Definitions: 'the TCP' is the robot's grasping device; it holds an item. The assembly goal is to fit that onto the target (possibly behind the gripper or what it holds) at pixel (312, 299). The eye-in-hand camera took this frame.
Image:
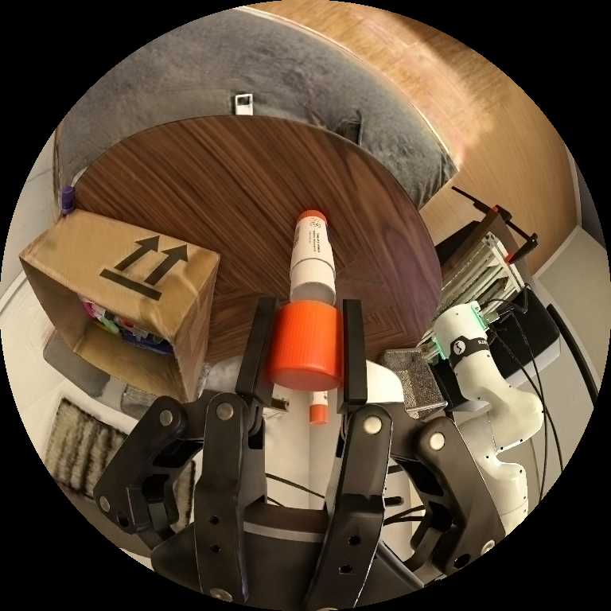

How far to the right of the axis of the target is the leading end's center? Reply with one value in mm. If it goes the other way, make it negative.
-1.0

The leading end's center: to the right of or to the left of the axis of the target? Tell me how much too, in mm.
1.0 mm left

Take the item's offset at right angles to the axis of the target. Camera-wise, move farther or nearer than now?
Farther

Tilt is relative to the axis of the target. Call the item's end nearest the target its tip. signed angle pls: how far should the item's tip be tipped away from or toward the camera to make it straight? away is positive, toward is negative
+6.1°

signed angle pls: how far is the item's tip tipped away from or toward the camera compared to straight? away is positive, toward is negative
-6.1°

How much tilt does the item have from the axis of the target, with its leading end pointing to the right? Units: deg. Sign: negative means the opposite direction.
5.3
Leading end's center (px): [310, 321]
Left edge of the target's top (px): [289, 299]
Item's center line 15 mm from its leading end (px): [306, 355]
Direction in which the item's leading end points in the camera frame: [0.11, -0.78, 0.62]
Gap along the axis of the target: 22.8 mm
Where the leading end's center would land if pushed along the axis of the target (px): [310, 285]
